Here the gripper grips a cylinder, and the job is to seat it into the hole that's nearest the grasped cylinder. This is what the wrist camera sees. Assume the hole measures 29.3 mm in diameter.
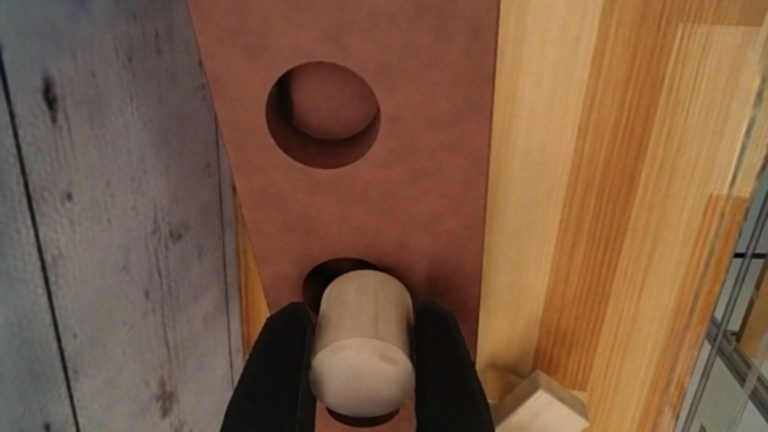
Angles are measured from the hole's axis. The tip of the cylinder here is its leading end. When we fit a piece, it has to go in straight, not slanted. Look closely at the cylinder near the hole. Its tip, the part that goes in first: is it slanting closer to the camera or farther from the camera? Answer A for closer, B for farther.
B

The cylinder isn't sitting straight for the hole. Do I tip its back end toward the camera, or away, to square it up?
Away

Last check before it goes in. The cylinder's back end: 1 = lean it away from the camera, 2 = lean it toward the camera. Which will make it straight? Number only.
1

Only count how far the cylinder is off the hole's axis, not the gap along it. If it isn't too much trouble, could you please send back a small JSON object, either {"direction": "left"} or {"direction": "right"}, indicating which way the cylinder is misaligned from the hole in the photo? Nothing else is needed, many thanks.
{"direction": "right"}

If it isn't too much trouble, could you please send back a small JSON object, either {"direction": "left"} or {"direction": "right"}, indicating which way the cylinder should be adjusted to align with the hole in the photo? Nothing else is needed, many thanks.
{"direction": "left"}

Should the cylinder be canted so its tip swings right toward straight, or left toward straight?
Left

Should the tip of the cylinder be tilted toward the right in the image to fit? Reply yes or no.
no

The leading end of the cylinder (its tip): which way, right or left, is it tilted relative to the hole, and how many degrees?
Right, 2°
